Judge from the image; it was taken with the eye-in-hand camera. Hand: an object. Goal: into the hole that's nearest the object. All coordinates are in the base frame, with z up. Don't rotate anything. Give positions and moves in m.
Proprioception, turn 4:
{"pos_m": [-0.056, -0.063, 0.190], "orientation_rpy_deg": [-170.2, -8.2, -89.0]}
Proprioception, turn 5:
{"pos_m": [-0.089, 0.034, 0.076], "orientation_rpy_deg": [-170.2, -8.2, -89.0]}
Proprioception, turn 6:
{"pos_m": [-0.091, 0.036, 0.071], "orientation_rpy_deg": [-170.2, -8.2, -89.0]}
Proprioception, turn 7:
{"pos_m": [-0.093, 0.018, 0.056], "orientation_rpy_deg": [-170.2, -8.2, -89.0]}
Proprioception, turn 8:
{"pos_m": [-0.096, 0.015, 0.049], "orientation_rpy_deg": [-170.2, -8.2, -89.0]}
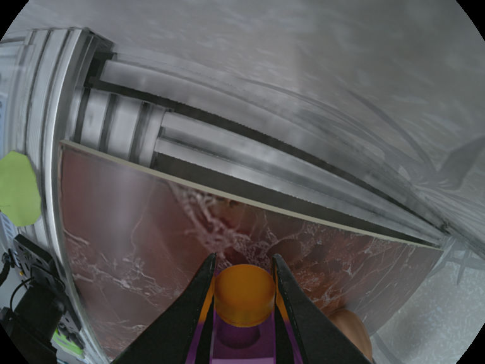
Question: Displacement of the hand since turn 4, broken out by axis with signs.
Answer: [-0.040, 0.078, -0.141]
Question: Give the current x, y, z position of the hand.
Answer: [-0.096, 0.015, 0.049]
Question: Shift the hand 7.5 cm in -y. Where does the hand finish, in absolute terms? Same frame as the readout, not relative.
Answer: [-0.096, -0.060, 0.049]
